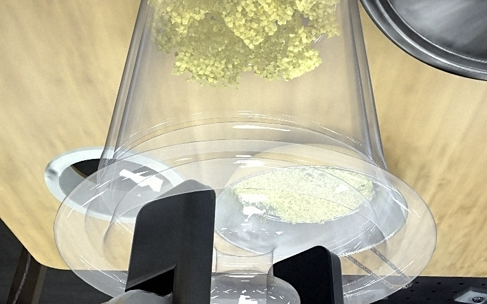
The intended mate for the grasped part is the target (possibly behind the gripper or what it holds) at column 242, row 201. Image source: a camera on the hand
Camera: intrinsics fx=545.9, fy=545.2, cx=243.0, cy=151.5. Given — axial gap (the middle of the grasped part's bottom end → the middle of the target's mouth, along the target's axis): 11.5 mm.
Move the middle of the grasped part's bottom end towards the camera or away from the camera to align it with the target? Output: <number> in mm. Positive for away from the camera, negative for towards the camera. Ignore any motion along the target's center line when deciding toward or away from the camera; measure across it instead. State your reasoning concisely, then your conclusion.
Leading end at (245, 207), target at (242, 201)
Gap along the axis ≈ 11.5 mm
Pushed straight in, it lands at (246, 170)
Its miss has a component of 31.5 px towards the camera
Scale that way ≈ 1.8 px/mm
Offset = 31.5 / 1.8 = 17.5 mm
=> 17.5
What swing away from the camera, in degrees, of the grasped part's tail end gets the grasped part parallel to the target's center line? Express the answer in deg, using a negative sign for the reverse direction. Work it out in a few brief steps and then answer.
If it were straight, the grasped part would be seen about 61° from end-on
It's seen about 60° from end-on
Its tail end leans 61 - 60 = 1° towards the camera, so its leading end points away from the camera
=> 1
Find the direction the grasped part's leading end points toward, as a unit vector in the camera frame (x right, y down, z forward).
[0.01, -0.81, 0.58]
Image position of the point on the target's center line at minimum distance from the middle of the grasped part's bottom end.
(241, 236)
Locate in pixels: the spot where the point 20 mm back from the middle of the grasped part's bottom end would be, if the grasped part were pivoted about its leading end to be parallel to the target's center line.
(242, 280)
